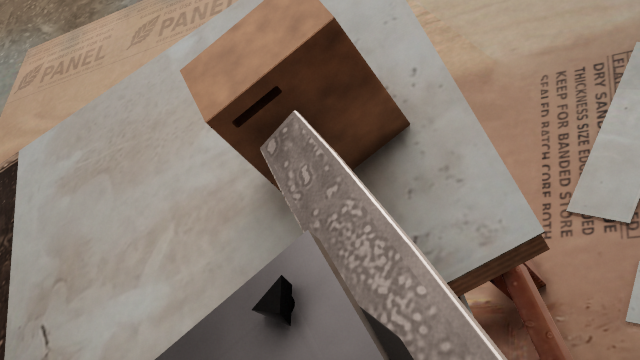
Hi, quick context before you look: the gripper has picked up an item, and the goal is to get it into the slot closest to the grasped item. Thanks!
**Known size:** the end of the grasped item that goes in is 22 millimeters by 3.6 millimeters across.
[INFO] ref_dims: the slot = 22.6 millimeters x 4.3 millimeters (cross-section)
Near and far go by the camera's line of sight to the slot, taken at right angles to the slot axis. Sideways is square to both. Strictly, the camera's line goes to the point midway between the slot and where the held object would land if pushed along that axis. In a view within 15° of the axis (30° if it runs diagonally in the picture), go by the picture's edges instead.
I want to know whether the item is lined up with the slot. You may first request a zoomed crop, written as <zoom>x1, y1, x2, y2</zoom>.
<zoom>110, 50, 390, 330</zoom>
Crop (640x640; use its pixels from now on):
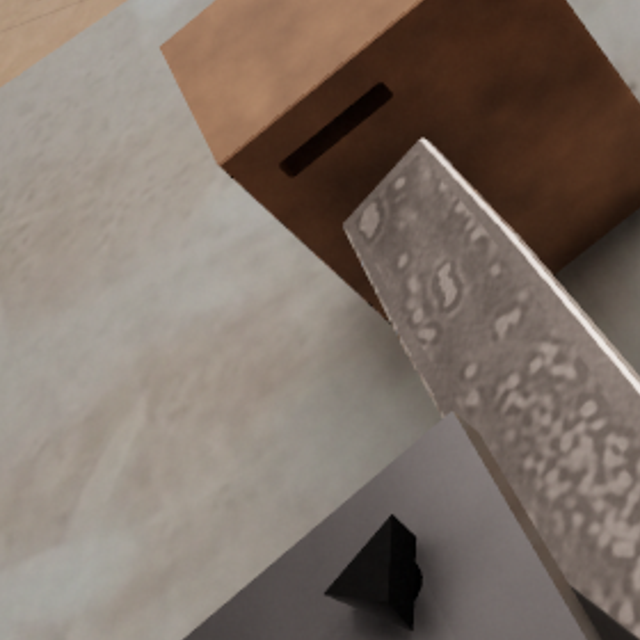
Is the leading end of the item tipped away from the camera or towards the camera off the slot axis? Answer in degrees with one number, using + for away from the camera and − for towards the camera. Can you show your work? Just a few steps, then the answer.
Leading end at [387, 185]
50 mm back along its center line: [521, 376]
If it were straight, that would be at [512, 388]
The difference has a component of 4.8 px towards the camera
At about 4.76 px/mm, that's 4.8 / 4.76 = 1.0 mm
Its rear end leans asin(1.0 / 50) = 1° that way, so its leading end points away from the camera
Answer: +1
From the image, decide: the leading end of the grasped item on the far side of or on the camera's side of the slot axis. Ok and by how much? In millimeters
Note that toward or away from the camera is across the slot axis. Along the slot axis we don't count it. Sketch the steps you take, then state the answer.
Leading end at [387, 185], slot at [335, 130]
Gap along the axis ≈ 19.1 mm
Pushed straight in, it lands at [347, 122]
Its miss has a component of 1.0 px towards the camera
Scale that way ≈ 4.73 px/mm
Offset = 1.0 / 4.73 = 0.2 mm
Answer: 0.2 mm to the camera's side
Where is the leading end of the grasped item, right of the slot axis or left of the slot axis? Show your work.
Leading end at [387, 185], slot at [335, 130]
Gap along the axis ≈ 19.1 mm
Pushed straight in, it lands at [347, 122]
Its miss has a component of 14.5 px right
Scale that way ≈ 5.96 px/mm
Offset = 14.5 / 5.96 = 2.4 mm
Answer: Right
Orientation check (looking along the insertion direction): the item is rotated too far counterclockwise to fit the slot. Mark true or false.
True
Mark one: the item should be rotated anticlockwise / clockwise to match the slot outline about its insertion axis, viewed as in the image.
clockwise
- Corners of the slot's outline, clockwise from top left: [276, 165], [381, 80], [394, 95], [291, 179]
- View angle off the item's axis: 40 deg
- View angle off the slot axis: 38 deg
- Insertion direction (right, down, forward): [-0.39, -0.61, 0.70]
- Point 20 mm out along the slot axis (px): [376, 197]
